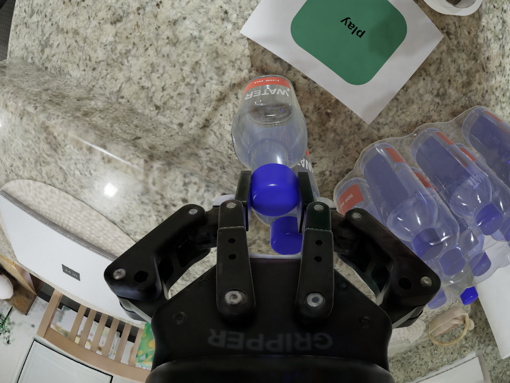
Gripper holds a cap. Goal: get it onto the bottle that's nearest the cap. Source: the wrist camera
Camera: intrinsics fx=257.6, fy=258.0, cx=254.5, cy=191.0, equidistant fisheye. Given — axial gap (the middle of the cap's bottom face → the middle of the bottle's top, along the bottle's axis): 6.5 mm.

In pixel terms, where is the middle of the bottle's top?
[269, 168]

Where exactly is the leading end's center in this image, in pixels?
[273, 181]

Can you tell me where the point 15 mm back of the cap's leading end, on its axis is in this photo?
[273, 197]

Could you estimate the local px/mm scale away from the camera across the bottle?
1.3

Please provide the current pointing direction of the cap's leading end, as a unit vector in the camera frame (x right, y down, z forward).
[0.05, -0.69, 0.73]

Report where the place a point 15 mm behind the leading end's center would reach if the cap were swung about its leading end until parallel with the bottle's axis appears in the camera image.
[273, 195]

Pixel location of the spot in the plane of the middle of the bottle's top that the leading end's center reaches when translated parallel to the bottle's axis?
[273, 176]

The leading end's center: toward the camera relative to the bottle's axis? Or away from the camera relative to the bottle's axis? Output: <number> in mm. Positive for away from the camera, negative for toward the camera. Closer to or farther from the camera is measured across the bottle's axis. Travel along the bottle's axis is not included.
5.9

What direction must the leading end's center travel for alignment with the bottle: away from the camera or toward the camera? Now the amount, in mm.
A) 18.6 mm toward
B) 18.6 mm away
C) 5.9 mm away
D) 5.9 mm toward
D
